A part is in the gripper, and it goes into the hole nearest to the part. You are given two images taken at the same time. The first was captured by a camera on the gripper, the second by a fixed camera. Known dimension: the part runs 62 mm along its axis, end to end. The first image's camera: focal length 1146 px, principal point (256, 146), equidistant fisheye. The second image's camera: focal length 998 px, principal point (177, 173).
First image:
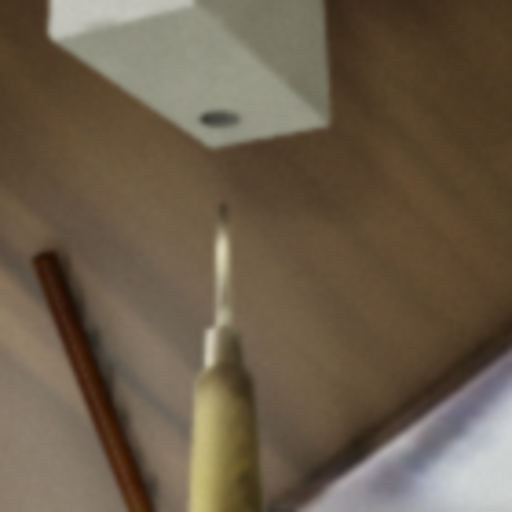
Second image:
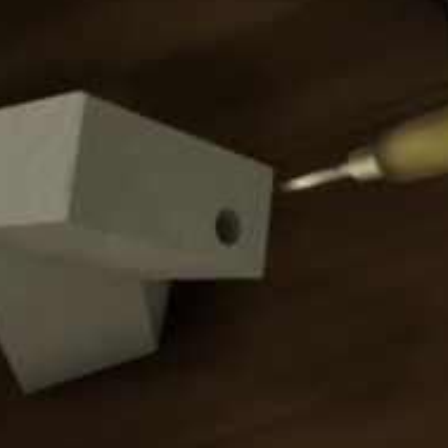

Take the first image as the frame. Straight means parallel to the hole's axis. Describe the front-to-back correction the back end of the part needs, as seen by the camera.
Leaning away from the camera
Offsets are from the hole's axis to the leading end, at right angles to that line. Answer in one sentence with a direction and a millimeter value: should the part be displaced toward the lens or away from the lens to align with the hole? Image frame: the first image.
It should be displaced 6.9 mm away from the lens.
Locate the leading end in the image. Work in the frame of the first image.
(222, 202)
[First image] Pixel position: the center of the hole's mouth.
(220, 119)
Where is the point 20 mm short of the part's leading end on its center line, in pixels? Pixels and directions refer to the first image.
(225, 360)
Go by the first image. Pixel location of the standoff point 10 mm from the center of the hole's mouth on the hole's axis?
(222, 193)
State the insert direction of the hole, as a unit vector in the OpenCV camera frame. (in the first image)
[-0.03, -0.94, 0.34]
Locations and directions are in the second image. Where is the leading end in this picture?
(272, 191)
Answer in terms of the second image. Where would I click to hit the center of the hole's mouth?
(228, 227)
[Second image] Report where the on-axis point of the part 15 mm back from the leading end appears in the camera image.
(350, 168)
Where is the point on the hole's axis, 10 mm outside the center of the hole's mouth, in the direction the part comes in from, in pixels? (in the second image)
(280, 223)
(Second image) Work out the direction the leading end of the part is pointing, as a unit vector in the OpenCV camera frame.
[-0.57, 0.20, 0.79]
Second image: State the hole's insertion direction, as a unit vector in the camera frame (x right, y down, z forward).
[-0.70, 0.09, 0.71]
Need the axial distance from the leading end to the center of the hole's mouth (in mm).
13.2
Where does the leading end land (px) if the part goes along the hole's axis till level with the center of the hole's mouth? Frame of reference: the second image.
(202, 198)
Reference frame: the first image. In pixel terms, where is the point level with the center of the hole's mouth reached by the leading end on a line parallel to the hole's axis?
(220, 98)
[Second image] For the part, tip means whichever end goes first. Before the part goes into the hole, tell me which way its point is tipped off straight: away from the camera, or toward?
Away
